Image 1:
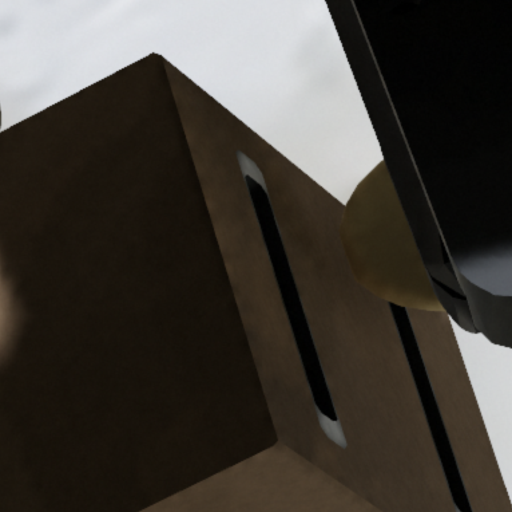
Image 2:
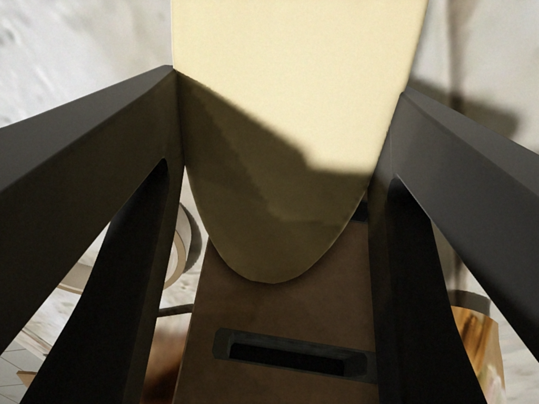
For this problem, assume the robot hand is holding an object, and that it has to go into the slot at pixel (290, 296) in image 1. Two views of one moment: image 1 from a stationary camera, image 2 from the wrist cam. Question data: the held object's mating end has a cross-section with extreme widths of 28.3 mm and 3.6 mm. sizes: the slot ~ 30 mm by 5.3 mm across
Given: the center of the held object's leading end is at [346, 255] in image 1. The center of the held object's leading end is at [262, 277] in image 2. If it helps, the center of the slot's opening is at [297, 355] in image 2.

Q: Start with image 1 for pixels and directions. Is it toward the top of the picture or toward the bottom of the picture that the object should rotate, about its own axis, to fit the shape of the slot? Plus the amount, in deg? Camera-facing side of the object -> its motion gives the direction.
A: 0.2° up

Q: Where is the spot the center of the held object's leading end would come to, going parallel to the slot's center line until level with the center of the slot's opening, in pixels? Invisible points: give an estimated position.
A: [325, 265]

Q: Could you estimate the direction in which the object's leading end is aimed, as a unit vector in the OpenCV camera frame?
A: [-0.95, 0.31, -0.08]

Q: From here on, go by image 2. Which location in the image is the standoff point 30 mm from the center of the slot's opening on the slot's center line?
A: [323, 339]

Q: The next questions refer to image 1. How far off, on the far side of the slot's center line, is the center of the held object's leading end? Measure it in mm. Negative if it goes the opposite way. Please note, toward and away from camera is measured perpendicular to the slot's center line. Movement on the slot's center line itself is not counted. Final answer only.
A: +17.8

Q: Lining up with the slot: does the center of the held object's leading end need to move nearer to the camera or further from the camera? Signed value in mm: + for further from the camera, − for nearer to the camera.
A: -17.8

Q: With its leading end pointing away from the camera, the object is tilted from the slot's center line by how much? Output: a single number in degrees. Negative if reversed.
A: -19.3

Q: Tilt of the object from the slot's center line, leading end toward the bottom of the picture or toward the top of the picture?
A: up

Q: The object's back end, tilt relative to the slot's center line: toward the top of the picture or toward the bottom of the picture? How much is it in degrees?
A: 8.5° down

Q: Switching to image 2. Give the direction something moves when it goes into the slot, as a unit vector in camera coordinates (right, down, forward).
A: [-0.07, 0.41, 0.91]

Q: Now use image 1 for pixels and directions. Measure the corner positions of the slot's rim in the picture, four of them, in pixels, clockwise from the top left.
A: [243, 170], [265, 188], [339, 425], [317, 410]

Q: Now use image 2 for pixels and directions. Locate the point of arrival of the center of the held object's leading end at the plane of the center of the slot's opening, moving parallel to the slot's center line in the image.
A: [262, 280]

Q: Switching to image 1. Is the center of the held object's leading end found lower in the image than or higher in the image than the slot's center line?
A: higher

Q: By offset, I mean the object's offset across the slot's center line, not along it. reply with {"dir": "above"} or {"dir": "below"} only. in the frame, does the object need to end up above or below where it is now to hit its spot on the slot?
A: {"dir": "below"}

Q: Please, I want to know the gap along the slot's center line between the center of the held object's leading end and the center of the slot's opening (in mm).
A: 2.7

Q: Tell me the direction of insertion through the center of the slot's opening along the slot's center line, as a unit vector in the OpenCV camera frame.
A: [-0.87, 0.43, 0.25]

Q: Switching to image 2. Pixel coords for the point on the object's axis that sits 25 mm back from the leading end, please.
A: [272, 196]

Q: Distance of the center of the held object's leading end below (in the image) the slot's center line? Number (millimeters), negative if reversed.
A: -16.2
